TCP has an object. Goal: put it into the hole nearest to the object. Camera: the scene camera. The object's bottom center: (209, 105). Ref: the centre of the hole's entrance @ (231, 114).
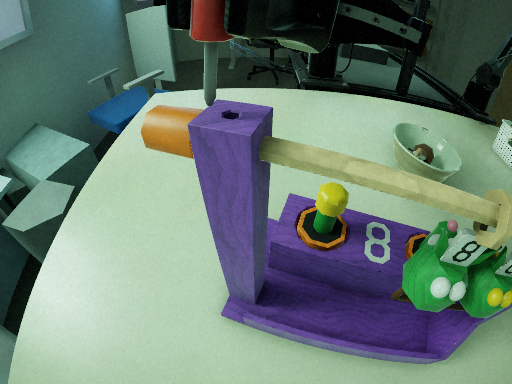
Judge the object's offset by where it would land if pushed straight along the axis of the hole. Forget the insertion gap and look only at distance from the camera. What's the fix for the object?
Move it toward the camera.
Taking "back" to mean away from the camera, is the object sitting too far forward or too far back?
too far back
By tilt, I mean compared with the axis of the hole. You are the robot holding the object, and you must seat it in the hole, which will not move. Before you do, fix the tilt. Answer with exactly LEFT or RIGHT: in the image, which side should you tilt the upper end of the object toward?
LEFT
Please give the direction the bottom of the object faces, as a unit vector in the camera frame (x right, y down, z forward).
[-0.12, 0.68, 0.73]
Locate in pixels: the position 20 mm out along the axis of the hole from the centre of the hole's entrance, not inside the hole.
(228, 59)
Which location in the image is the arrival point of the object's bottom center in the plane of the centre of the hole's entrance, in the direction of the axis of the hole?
(210, 113)
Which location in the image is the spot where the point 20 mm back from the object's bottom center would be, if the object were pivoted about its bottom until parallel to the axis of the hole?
(204, 50)
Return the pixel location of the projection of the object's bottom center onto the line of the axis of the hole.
(231, 105)
